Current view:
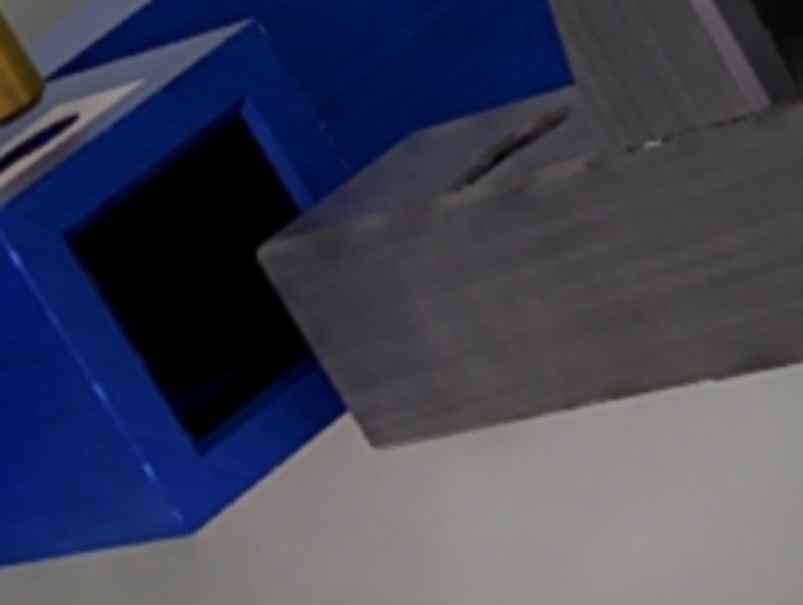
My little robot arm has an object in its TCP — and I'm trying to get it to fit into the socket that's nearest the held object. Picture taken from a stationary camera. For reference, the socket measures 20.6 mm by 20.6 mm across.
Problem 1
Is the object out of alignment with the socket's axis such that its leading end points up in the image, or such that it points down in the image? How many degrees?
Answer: down, 0.8 degrees
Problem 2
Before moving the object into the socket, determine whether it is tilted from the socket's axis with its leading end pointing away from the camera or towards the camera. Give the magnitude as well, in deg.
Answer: towards, 0.5 degrees
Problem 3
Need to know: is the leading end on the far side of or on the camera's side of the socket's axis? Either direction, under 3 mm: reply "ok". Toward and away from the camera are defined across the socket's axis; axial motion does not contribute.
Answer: far side
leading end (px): (392, 291)
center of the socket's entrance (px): (224, 275)
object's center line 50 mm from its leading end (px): (733, 205)
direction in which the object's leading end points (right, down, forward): [-0.53, 0.09, 0.85]
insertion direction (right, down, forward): [-0.52, 0.07, 0.85]
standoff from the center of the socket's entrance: 11.1 mm
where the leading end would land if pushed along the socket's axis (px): (324, 307)
